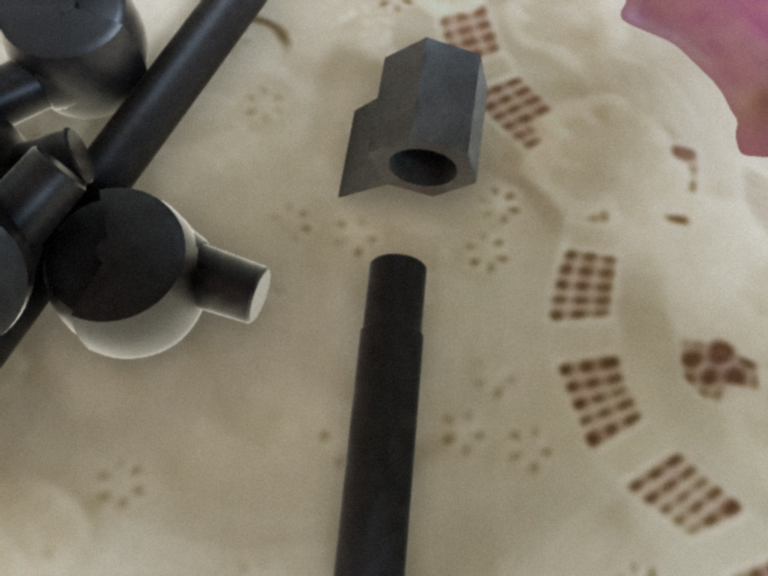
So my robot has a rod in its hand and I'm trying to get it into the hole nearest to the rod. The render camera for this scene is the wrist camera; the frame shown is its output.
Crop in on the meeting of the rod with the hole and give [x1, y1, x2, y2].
[210, 80, 600, 470]
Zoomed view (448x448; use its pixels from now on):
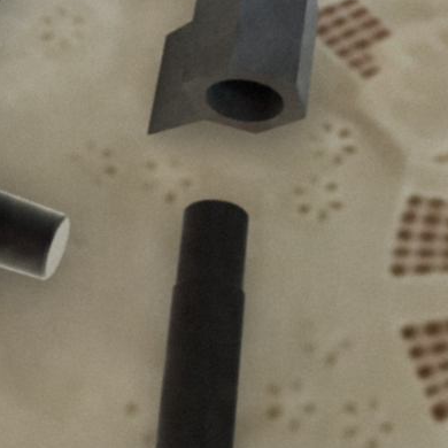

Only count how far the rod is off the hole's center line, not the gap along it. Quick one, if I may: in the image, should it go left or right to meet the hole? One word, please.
right

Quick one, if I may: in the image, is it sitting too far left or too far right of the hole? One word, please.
left

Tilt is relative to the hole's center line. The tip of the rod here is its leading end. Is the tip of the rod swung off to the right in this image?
No.

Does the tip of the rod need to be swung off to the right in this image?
Yes.

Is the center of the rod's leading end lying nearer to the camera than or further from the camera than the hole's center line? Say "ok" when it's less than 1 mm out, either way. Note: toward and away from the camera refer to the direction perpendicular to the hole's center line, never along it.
further

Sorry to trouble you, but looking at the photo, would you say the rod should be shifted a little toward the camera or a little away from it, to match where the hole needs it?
toward
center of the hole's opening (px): (244, 101)
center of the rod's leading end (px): (216, 212)
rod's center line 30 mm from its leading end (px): (202, 361)
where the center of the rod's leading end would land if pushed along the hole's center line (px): (233, 105)
